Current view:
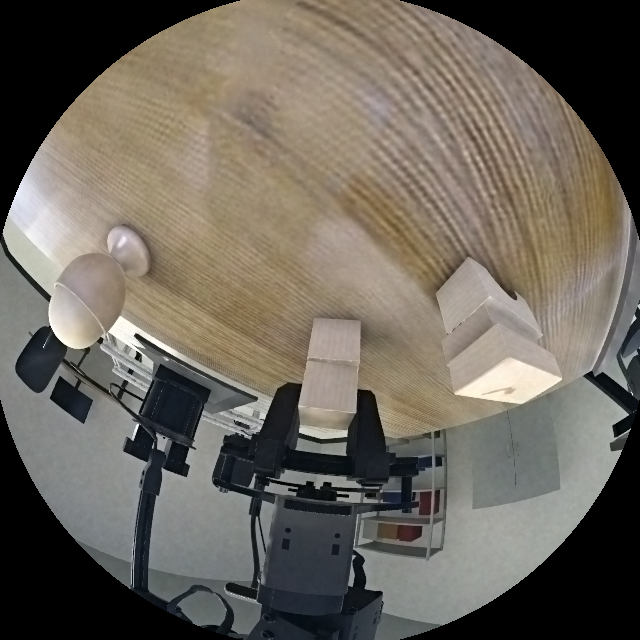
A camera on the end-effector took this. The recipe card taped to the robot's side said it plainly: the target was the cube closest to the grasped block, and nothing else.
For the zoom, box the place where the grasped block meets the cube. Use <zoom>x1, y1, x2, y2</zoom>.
<zoom>280, 350, 390, 460</zoom>
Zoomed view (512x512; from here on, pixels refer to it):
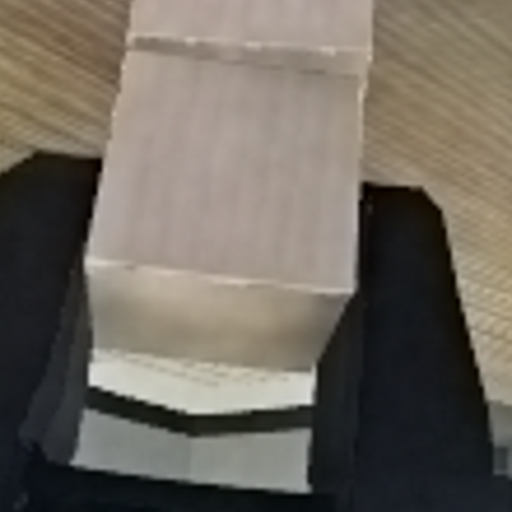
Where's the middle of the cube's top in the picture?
(248, 102)
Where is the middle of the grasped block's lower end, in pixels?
(234, 120)
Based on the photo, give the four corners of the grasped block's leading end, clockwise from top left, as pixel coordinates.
(126, 44), (363, 73), (325, 183), (124, 158)
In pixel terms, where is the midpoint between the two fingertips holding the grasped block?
(225, 194)
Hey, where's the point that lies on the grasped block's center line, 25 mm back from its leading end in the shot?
(214, 295)
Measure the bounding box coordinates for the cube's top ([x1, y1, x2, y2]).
[124, 34, 373, 157]
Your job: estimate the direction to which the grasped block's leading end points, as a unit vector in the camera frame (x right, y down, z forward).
[0.12, -0.70, 0.71]
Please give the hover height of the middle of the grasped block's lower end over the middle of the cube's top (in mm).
1.8 mm
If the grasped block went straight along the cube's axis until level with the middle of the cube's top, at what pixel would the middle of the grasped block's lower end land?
(235, 108)
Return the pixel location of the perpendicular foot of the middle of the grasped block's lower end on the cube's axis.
(247, 114)
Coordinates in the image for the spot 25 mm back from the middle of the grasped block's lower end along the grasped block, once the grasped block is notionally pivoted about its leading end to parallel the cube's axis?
(212, 301)
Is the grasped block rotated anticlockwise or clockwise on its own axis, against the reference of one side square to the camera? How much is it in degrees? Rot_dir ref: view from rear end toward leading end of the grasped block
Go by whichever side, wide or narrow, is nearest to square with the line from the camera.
Clockwise, 2°
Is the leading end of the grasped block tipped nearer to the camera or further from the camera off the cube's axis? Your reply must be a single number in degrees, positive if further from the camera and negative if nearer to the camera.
+5
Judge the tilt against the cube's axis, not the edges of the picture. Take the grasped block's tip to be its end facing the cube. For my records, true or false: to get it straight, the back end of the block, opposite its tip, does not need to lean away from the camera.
False
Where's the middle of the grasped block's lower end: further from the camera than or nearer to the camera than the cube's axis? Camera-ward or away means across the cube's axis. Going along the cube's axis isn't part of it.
Further
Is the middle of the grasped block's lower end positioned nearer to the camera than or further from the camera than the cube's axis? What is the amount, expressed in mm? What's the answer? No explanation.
Further, 2.2 mm
